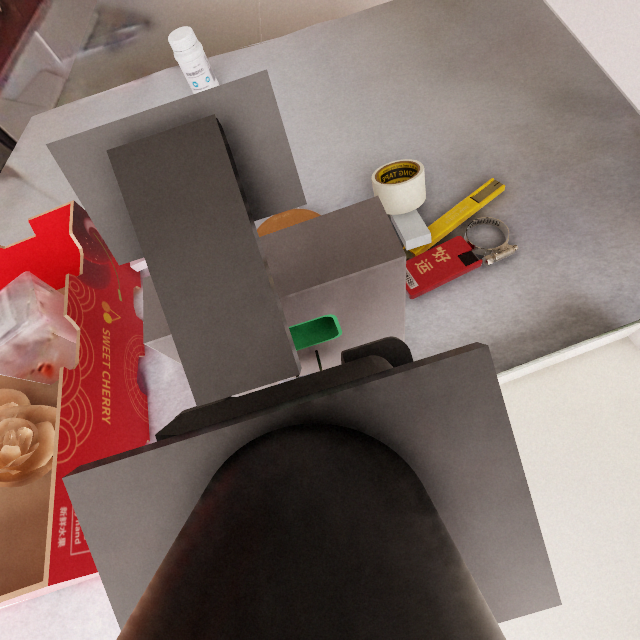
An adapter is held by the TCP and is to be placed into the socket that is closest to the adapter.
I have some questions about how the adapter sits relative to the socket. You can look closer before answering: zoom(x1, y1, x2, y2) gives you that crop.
zoom(250, 280, 380, 410)
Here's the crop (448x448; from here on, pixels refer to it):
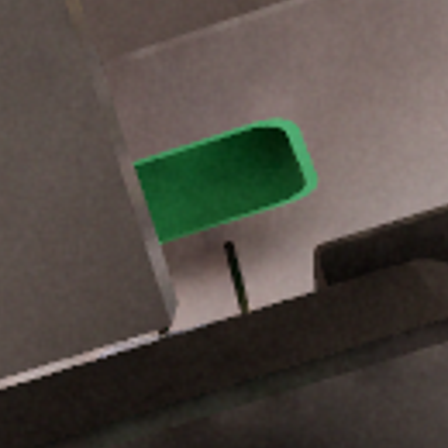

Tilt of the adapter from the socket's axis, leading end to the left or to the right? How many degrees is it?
Right, 1 degree

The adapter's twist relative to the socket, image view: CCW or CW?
CW

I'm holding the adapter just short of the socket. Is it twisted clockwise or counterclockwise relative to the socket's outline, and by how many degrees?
Clockwise, 8 degrees.

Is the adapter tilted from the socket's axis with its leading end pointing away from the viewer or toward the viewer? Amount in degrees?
0 degrees

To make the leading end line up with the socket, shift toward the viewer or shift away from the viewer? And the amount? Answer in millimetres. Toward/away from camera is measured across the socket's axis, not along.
Toward, 21.5 mm

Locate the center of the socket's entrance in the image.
(176, 196)

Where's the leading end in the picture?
(190, 258)

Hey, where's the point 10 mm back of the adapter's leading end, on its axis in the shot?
(203, 315)

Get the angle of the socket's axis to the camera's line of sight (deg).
64 degrees

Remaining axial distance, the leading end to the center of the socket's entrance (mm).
0.7 mm

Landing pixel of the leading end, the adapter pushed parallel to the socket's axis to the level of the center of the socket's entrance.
(189, 254)
